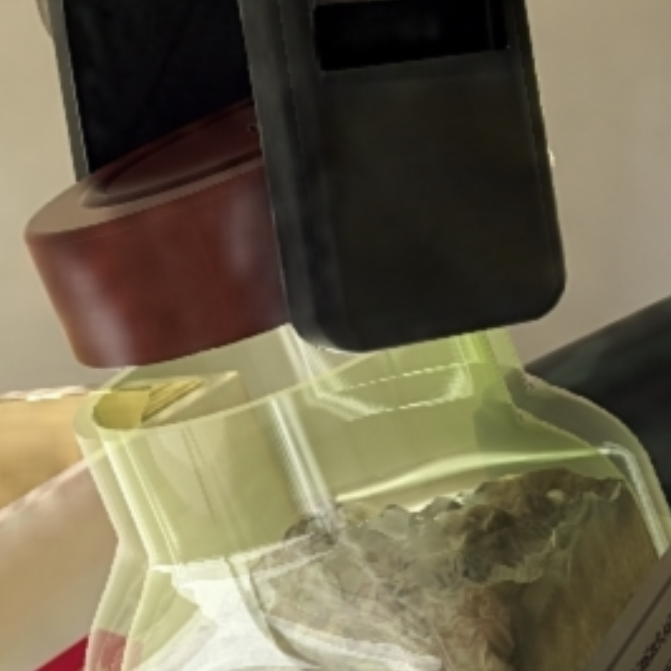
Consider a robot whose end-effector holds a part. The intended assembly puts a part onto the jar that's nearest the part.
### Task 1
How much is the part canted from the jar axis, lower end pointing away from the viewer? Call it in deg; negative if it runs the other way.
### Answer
0.3
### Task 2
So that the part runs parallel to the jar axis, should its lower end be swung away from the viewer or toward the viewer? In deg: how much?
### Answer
toward, 0.3°
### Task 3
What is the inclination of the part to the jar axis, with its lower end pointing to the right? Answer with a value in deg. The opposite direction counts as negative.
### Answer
0.9
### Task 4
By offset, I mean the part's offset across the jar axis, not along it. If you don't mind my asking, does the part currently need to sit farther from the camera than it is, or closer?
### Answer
closer
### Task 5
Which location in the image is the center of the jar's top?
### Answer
(274, 341)
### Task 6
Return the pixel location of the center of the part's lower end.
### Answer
(311, 255)
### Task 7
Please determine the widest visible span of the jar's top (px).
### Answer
442 px
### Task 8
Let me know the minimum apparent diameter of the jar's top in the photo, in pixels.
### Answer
97 px
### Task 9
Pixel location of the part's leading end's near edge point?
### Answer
(337, 306)
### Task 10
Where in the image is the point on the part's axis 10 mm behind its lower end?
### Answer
(268, 152)
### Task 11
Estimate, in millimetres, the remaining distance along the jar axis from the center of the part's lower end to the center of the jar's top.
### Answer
5.4 mm
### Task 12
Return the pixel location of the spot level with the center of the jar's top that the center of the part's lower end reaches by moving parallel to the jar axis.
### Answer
(334, 311)
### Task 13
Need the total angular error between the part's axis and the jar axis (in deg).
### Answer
1.0°
